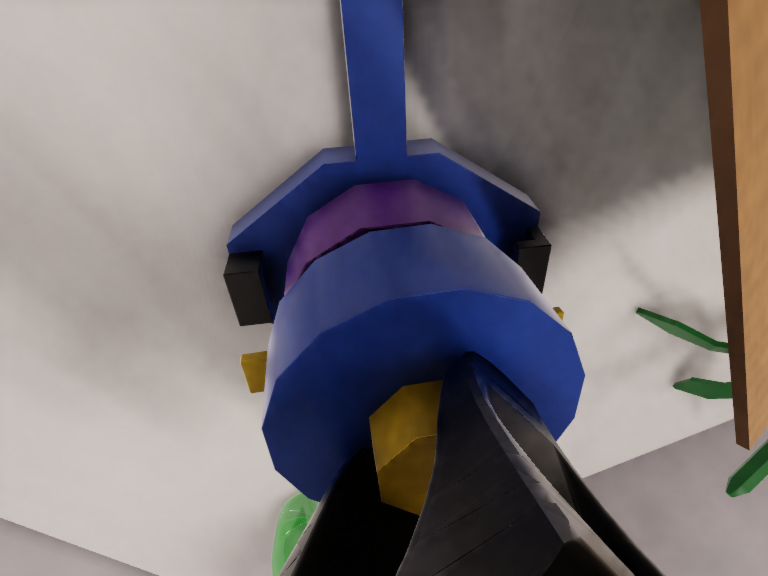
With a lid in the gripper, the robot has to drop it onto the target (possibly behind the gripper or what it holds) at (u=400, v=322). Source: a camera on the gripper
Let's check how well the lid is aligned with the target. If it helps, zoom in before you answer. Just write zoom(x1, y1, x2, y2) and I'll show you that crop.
zoom(170, 40, 630, 500)
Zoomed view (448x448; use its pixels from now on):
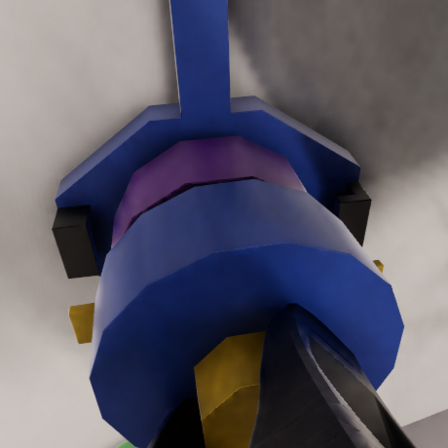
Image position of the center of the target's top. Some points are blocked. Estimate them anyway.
[224, 274]
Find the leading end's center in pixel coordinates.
[229, 297]
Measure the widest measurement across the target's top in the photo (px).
224
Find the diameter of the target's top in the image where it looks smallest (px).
166
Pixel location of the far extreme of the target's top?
[238, 345]
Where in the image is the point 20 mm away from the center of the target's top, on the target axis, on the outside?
[234, 328]
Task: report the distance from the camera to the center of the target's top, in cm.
12.8 cm
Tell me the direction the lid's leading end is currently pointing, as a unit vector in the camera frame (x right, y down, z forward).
[-0.15, -0.55, 0.82]
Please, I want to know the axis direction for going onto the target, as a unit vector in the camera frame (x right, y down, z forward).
[-0.11, -0.60, 0.79]
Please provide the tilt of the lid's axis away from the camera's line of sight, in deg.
42
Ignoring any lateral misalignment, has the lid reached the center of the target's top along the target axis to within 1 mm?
No
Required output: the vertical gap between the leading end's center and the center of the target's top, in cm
0.64
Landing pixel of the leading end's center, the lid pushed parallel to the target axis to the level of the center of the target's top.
[226, 281]
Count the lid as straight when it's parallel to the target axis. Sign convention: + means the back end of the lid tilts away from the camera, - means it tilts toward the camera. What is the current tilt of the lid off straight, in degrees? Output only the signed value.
-3
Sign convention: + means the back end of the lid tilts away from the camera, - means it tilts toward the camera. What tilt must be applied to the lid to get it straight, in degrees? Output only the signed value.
+3
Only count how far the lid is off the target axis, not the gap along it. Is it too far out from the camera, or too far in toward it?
Too far out from the camera, 2.7 mm.
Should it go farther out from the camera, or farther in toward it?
Farther in toward the camera, 2.7 mm.
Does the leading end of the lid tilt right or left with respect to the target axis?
Left
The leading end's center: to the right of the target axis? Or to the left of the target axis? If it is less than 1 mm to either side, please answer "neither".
neither
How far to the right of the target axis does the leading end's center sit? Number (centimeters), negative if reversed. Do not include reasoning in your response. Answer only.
0.04
